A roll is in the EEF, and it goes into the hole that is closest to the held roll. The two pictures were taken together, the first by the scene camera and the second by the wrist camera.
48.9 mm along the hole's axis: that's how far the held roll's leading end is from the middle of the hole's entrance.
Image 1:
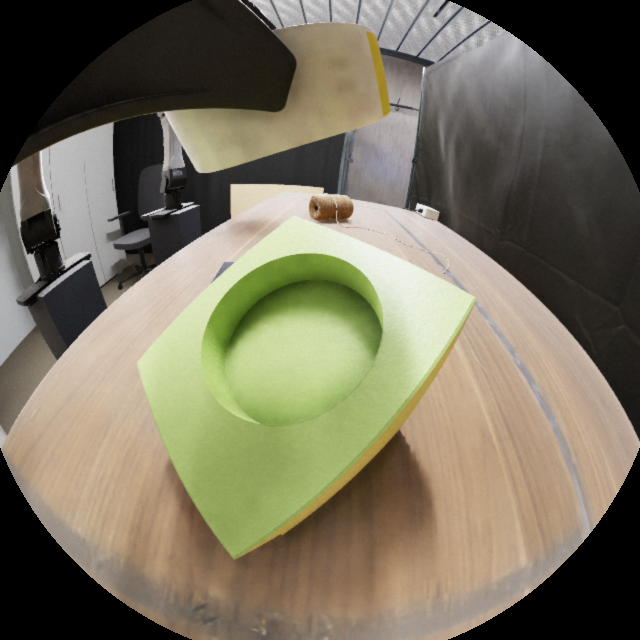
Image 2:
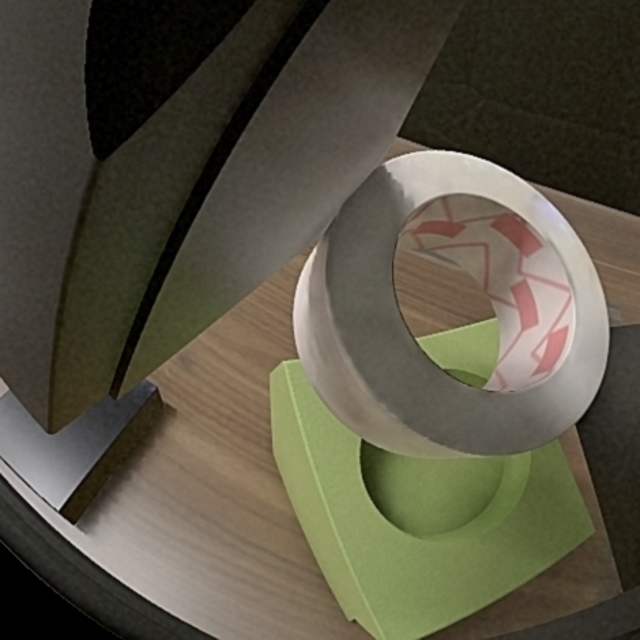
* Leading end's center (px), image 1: [288, 126]
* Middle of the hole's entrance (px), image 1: [280, 323]
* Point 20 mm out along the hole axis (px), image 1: [253, 285]
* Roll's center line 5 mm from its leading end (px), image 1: [284, 114]
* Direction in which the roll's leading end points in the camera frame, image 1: [0.24, 0.52, 0.82]
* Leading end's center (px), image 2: [429, 324]
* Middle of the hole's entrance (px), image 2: [453, 455]
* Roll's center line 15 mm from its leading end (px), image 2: [460, 306]
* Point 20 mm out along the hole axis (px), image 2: [486, 454]
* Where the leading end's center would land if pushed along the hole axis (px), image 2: [364, 360]
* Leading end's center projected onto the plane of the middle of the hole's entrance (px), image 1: [324, 232]
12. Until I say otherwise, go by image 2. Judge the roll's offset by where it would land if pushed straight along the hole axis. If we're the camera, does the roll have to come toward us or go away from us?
away from us
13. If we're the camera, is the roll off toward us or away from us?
toward us
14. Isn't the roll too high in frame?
Yes
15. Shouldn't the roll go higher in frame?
No
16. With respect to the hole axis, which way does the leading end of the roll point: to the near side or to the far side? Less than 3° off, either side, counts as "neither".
neither
